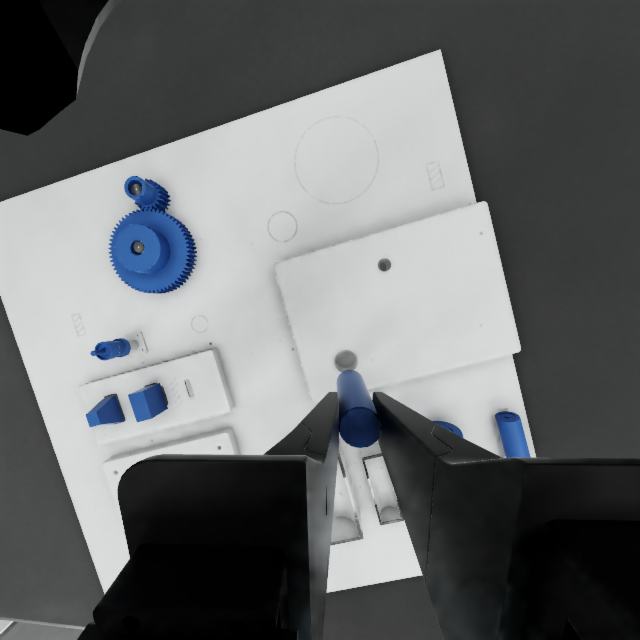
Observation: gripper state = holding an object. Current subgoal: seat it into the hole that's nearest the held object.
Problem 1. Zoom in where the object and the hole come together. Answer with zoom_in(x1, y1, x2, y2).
zoom_in(300, 320, 410, 430)
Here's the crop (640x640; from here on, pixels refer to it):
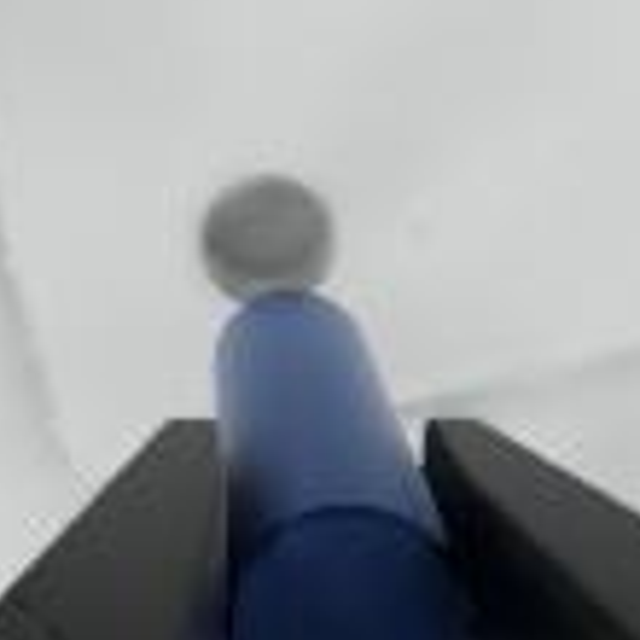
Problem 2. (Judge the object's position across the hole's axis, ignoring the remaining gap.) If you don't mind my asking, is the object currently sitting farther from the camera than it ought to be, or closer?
farther
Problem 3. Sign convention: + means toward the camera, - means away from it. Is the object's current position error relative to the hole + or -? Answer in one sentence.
The error is -.
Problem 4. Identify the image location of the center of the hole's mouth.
(267, 243)
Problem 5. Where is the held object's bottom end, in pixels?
(291, 366)
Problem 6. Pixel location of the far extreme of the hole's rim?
(281, 308)
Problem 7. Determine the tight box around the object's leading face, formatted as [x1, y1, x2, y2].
[212, 289, 371, 443]
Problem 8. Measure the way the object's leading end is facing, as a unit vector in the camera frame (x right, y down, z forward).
[0.05, -0.06, 1.00]
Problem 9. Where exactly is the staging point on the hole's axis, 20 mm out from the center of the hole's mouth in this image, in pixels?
(277, 288)
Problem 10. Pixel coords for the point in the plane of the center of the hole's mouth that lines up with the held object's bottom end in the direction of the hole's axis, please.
(273, 281)
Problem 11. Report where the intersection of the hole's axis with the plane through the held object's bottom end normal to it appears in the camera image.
(284, 319)
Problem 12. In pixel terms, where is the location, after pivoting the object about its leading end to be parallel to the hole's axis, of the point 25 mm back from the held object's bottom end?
(313, 469)
